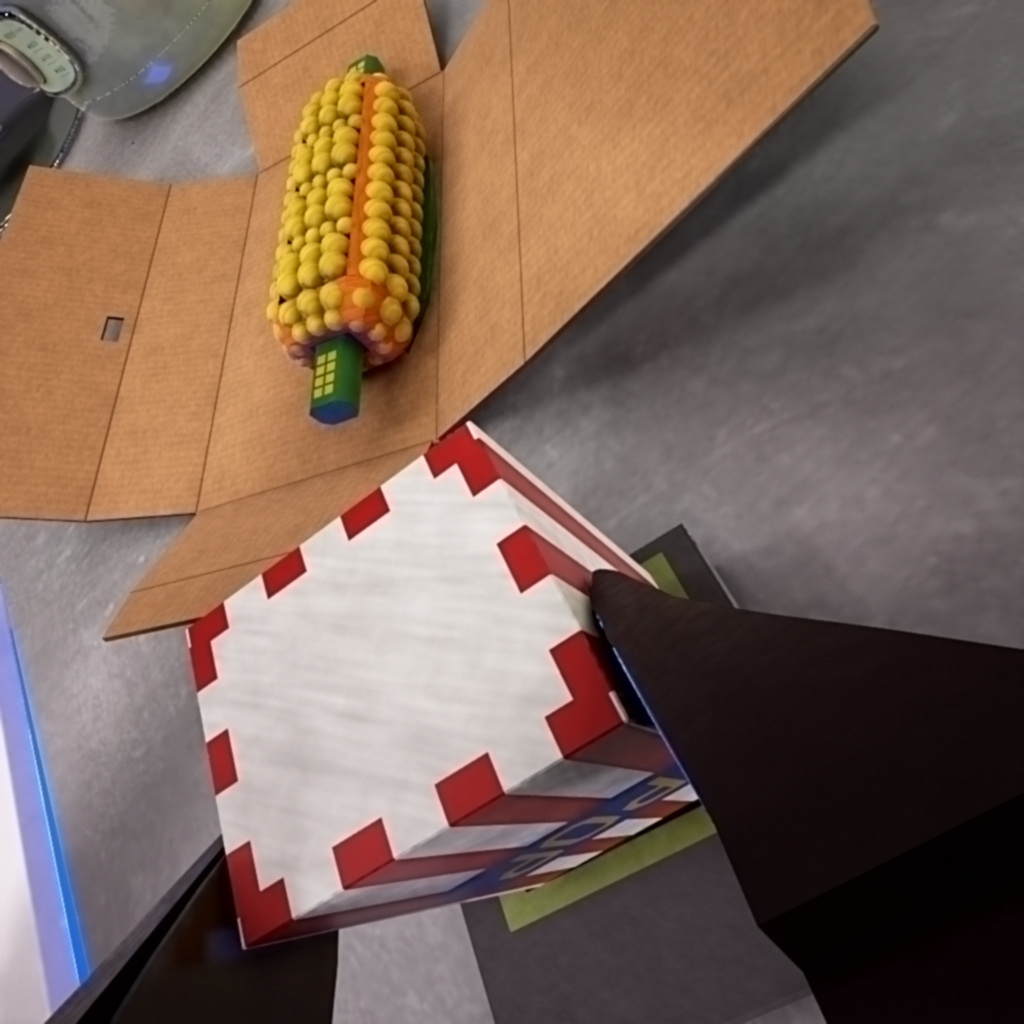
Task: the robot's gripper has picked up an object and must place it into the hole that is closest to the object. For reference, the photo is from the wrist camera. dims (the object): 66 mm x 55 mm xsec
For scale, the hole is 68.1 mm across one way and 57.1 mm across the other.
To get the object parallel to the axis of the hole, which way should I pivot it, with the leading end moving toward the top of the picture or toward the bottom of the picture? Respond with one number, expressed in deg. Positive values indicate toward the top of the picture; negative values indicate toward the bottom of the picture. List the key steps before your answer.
Leading end at (596, 723)
50 mm back along its center line: (514, 703)
If it were straight, that would be at (510, 696)
The difference has a component of 5.0 px toward the bottom of the picture
At about 5.02 px/mm, that's 5.0 / 5.02 = 1.0 mm
Its back end leans asin(1.0 / 50) = 1° that way, so its leading end points toward the top of the picture
So: -1
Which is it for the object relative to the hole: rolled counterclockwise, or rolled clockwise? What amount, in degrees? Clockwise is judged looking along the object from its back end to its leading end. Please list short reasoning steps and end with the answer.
Across its leading end, its midline runs from (552, 635) to (648, 826)
Matched to the hole, that would run from (555, 633) to (644, 828)
So it's rolled about 2° counterclockwise
So: Counterclockwise, 2 deg
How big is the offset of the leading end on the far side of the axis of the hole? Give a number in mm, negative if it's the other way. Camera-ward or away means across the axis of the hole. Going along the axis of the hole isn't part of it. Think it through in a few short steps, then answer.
Leading end at (596, 723), hole at (589, 732)
Gap along the axis ≈ 6.8 mm
Pushed straight in, it lands at (605, 726)
Its miss has a component of 13.6 px to the near side
Scale that way ≈ 3.46 px/mm
Offset = 13.6 / 3.46 = 3.9 mm
So: -3.9
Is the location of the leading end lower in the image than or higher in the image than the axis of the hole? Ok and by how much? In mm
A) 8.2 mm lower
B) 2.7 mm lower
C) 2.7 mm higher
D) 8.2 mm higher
C
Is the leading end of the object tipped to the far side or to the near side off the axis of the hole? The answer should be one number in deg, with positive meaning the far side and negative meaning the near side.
1
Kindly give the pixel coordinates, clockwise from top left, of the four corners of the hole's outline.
(458, 696), (648, 584), (756, 778), (526, 893)
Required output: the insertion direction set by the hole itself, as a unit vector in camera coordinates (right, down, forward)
[0.46, 0.36, 0.81]
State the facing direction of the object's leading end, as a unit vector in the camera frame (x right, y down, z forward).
[0.44, 0.34, 0.83]
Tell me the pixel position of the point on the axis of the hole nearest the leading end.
(580, 729)
